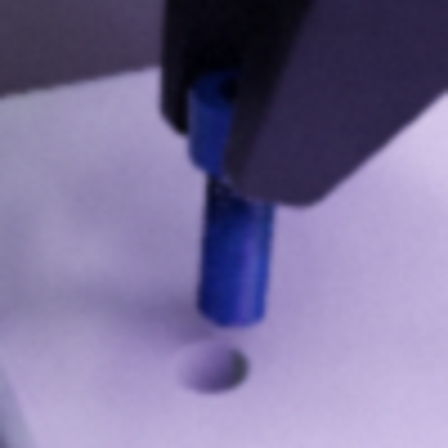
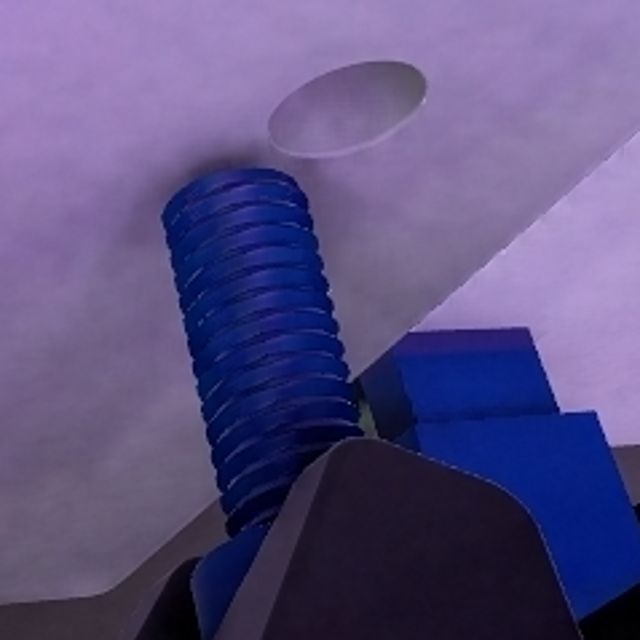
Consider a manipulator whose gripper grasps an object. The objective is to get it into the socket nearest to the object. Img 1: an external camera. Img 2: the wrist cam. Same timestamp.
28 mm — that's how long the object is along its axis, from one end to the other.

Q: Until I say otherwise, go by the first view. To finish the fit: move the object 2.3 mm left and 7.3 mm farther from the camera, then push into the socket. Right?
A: No. That move goes the wrong way. Tilt the object's rear end 2° left and 3° closer to the camera, pivoting on its leading end. Move the object 2.3 mm left and 7.3 mm closer to the camera. Then guide it straight in.
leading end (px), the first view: (230, 310)
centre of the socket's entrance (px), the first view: (209, 366)
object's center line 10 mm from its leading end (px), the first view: (236, 237)
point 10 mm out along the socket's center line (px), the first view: (211, 296)
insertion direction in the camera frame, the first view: [0.12, 0.80, 0.59]
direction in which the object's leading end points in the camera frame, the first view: [0.07, 0.83, 0.56]
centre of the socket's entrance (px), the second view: (347, 112)
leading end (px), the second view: (233, 204)
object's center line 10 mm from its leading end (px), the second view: (273, 366)
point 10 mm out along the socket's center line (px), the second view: (404, 268)
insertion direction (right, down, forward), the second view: [-0.27, -0.87, 0.42]
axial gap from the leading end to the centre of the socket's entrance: 2.6 mm
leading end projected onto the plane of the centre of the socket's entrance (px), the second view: (220, 164)
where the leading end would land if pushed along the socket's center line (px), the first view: (230, 328)
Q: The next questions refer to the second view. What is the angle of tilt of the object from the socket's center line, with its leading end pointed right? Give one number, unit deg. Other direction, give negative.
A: 3
